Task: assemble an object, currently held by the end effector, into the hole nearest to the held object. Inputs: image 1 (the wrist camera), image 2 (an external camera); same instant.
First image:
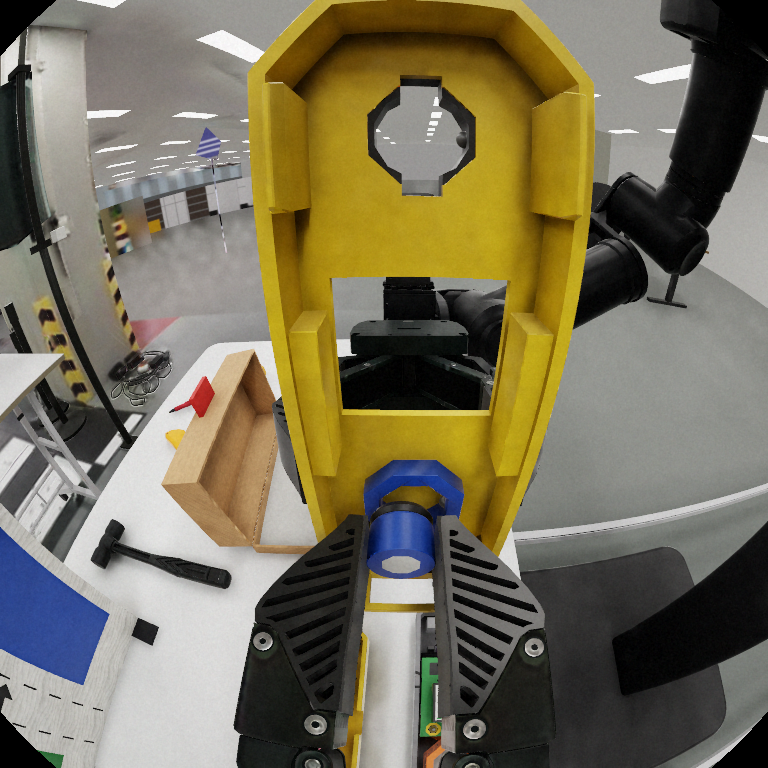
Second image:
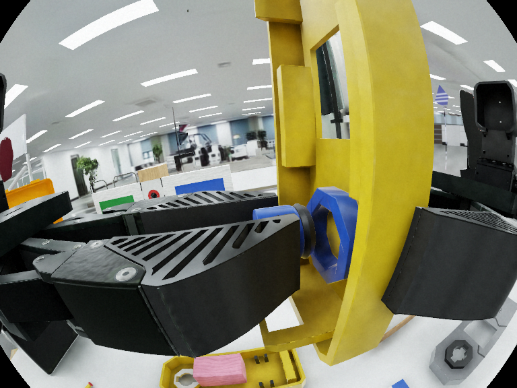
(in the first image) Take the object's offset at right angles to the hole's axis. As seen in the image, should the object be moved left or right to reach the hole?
Right
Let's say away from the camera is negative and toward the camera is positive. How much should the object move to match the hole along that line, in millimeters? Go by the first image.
-2 mm
